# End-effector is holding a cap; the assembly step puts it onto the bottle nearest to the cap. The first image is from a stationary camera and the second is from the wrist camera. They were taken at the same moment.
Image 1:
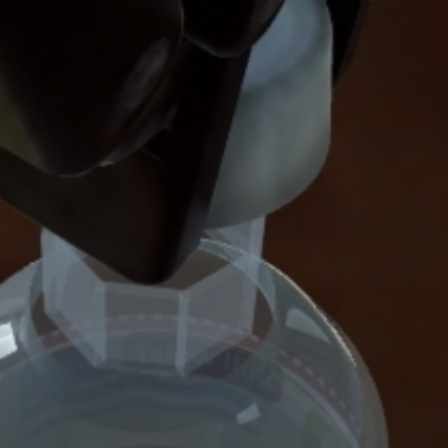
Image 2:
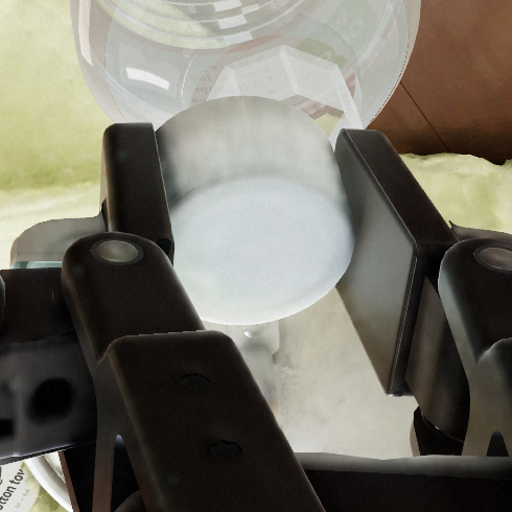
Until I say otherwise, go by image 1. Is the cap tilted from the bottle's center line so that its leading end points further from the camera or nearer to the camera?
Nearer

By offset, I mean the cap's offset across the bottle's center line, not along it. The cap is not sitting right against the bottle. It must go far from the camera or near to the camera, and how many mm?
Near to the camera, by 8.5 mm.

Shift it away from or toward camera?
Toward

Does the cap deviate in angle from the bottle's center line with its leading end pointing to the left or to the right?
Right

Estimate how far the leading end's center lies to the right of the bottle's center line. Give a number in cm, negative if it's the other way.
+0.36

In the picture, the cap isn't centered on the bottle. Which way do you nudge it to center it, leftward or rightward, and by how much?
Leftward, 3.6 mm
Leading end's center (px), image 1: [194, 135]
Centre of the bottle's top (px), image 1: [157, 215]
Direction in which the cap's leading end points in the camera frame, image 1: [-0.06, 0.74, 0.66]
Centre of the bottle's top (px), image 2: [291, 156]
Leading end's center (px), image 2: [233, 176]
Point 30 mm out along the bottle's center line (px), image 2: [333, 284]
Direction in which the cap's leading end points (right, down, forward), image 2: [-0.01, -0.58, 0.81]
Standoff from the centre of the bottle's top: 0.39 cm
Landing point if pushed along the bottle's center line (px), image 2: [230, 162]
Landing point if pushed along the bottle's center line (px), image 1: [193, 160]

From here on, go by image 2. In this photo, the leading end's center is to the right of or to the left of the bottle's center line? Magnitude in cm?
0.90 cm left
